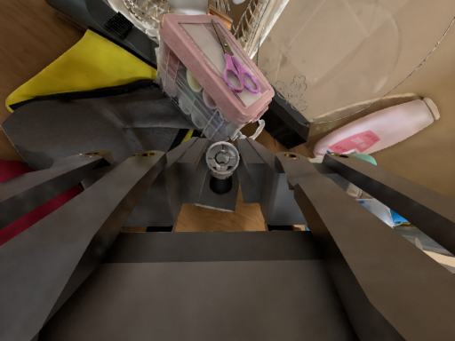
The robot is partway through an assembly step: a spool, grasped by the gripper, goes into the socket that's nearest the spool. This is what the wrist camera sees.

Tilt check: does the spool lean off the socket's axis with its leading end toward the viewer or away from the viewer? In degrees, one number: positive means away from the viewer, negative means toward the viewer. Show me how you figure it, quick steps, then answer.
Leading end at x=221, y=166
30 mm back along its center line: x=222, y=158
If it were straight, that would be at x=222, y=152
The difference has a component of 6.1 px toward the viewer
At about 1.22 px/mm, that's 6.1 / 1.22 = 5.0 mm
Its tail end leans asin(5.0 / 30) = 10° that way, so its leading end points away from the viewer
Answer: 10
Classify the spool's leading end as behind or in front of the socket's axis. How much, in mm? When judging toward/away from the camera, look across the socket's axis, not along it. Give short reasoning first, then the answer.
Leading end at x=221, y=166, socket at x=220, y=181
Gap along the axis ≈ 14.8 mm
Pushed straight in, it lands at x=221, y=171
Its miss has a component of 10.8 px away from the viewer
Scale that way ≈ 0.91 px/mm
Offset = 10.8 / 0.91 = 11.9 mm
Answer: behind, 11.9 mm
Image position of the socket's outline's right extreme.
x=233, y=181
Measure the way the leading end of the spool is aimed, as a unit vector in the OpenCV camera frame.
[-0.05, 0.15, 0.99]
